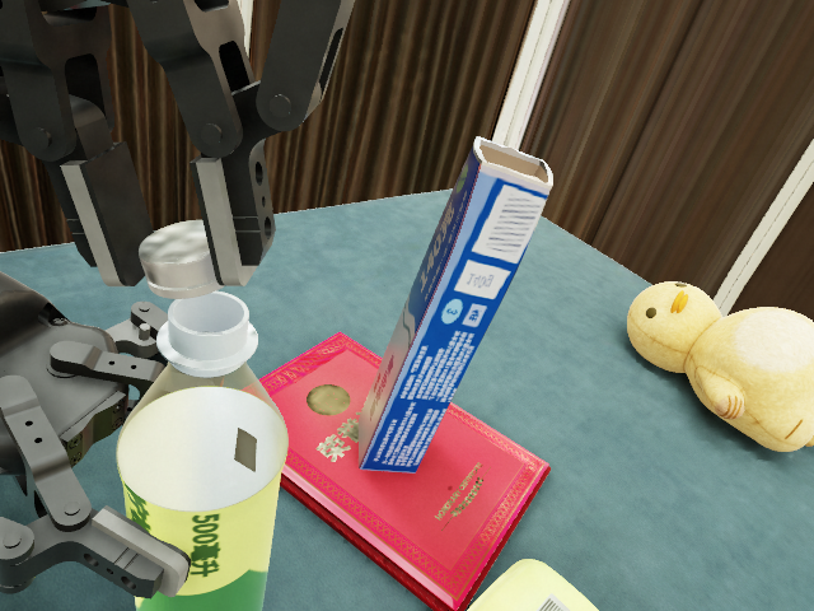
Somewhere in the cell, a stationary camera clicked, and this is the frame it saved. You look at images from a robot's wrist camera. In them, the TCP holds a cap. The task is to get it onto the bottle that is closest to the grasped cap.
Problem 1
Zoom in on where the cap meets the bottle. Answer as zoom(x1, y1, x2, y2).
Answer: zoom(120, 210, 290, 380)
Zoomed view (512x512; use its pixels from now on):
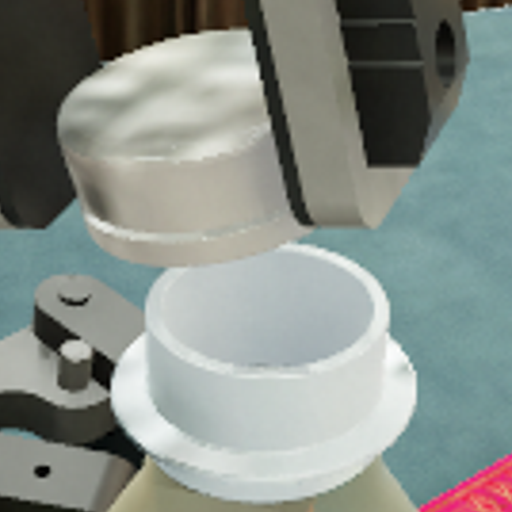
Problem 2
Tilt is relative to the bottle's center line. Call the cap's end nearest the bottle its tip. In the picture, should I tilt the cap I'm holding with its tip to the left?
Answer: Yes
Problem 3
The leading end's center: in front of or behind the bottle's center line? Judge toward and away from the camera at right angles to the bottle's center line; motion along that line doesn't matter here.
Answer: behind
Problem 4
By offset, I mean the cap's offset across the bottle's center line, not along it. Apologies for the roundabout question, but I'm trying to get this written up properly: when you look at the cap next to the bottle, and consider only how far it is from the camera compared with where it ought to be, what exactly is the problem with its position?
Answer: It's too far from the camera
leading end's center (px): (229, 191)
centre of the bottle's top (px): (269, 303)
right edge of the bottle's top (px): (390, 305)
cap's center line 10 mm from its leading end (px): (202, 107)
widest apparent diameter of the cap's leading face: 284 px
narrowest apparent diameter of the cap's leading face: 131 px
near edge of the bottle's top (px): (269, 377)
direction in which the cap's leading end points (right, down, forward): [0.05, 0.81, 0.58]
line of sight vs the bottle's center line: 53°
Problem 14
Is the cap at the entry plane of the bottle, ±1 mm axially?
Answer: no
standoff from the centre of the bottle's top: 1.26 cm
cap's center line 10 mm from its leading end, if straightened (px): (230, 108)
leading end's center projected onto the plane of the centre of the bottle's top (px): (227, 289)
